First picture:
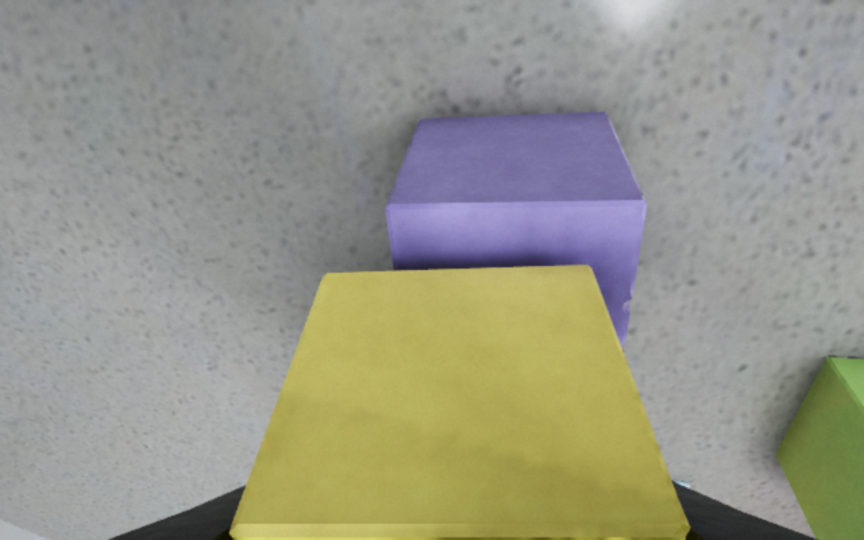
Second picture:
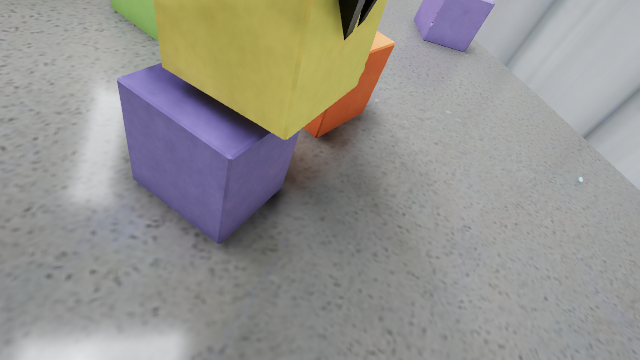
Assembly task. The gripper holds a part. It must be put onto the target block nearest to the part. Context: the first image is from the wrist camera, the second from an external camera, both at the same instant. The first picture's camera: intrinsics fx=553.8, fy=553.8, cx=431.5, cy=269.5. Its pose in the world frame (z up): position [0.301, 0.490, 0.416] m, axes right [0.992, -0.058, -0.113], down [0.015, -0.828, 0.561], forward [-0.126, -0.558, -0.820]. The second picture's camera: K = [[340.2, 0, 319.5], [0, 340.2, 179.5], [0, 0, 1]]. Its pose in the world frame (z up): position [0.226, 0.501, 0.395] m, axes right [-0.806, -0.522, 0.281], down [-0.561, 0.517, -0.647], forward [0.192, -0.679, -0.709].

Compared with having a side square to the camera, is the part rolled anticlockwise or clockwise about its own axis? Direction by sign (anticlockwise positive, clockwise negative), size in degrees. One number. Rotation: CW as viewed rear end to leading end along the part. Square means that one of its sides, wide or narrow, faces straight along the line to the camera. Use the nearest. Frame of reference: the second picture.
-35
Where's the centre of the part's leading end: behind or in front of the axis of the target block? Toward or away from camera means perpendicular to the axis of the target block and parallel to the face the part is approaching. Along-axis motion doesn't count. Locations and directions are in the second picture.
Behind
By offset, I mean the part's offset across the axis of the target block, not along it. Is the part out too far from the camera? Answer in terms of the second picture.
Yes
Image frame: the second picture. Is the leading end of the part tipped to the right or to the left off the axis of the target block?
Right
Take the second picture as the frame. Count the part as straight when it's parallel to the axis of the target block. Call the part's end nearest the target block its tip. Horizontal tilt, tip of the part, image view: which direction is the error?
Right
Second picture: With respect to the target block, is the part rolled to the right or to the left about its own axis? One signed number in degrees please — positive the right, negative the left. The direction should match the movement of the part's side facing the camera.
-1
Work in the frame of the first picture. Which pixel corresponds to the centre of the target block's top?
(511, 297)
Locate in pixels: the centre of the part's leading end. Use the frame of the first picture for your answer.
(459, 363)
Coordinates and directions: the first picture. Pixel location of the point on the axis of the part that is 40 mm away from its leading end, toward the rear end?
(460, 518)
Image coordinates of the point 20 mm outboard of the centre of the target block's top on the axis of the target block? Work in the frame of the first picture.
(511, 356)
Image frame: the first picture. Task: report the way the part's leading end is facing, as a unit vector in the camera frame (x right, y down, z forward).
[0.04, -0.54, 0.84]
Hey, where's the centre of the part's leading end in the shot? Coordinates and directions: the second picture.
(268, 77)
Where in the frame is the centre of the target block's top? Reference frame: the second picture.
(220, 91)
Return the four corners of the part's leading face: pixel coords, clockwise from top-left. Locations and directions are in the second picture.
(160, 68), (257, 31), (359, 84), (285, 143)
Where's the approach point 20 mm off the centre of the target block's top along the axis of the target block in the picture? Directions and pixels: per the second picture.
(224, 44)
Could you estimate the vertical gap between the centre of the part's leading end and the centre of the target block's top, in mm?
8.8 mm
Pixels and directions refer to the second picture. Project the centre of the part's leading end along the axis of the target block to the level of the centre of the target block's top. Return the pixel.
(264, 95)
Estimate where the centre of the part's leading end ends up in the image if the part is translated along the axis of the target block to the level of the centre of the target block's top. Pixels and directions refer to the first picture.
(462, 338)
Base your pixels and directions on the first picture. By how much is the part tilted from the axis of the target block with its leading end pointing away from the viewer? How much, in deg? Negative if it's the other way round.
1
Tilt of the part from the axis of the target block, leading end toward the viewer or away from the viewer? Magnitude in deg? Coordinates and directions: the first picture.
Away, 1°
